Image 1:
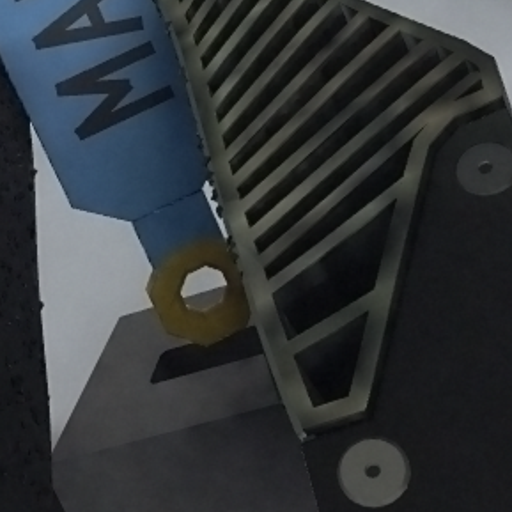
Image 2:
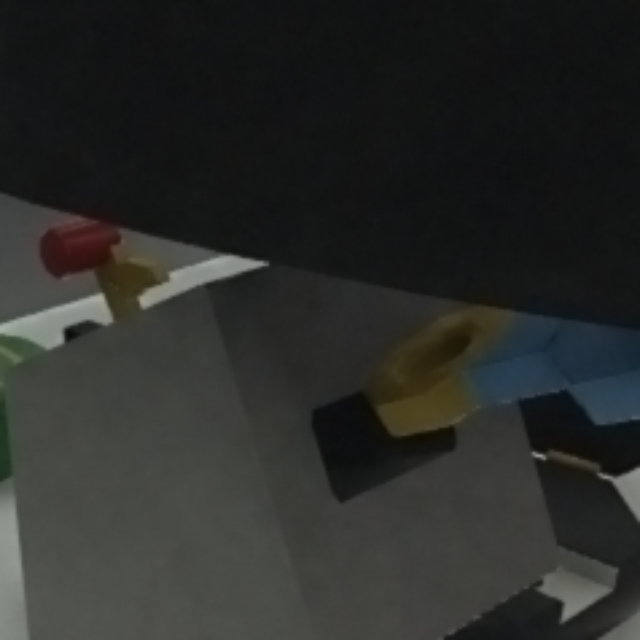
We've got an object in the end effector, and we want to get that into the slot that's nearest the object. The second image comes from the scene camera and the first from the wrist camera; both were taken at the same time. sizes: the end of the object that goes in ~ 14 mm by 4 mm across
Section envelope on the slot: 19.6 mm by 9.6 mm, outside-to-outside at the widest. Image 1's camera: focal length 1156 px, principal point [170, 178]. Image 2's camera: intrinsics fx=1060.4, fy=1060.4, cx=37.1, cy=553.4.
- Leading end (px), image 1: [224, 332]
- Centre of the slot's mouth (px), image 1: [218, 350]
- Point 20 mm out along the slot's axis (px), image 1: [162, 224]
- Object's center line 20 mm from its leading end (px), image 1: [164, 201]
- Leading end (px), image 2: [385, 384]
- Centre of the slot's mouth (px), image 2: [387, 430]
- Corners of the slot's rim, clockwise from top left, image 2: [307, 412], [435, 361], [459, 447], [336, 505]
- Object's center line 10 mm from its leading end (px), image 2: [474, 361]
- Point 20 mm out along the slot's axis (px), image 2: [570, 395]
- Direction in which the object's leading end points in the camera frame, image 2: [-0.49, 0.07, 0.87]
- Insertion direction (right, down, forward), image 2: [-0.49, 0.05, 0.87]
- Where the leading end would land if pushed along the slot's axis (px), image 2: [350, 393]
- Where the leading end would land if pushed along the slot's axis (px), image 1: [236, 361]
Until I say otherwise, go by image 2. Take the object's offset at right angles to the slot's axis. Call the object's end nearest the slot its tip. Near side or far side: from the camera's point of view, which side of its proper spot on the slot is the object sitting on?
Near side
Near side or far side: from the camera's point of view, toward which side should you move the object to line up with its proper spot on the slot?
Far side
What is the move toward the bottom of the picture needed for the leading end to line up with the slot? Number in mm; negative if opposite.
4.4
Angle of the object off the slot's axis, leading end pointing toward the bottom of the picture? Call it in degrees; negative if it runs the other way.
1
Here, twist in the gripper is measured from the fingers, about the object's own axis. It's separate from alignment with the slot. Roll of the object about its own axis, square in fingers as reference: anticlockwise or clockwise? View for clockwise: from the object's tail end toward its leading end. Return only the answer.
Anticlockwise
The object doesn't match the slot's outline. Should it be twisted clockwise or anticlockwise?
clockwise
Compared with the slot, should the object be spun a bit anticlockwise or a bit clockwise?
clockwise
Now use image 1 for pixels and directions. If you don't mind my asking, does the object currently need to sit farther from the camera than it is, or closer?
farther
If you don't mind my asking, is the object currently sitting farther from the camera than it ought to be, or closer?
closer
